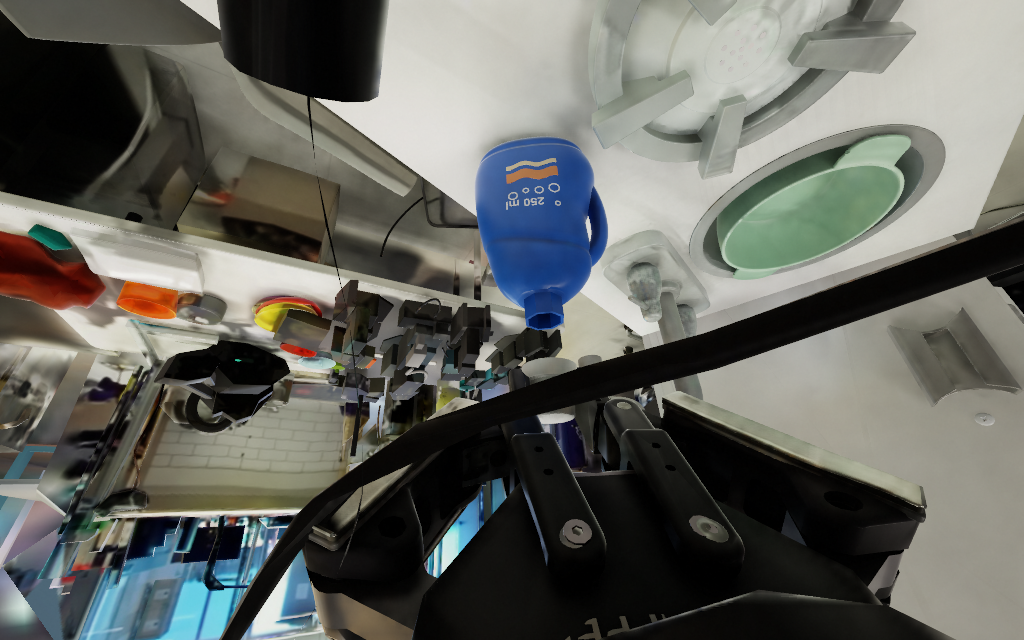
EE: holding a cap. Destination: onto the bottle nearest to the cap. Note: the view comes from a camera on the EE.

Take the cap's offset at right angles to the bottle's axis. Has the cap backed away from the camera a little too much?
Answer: No
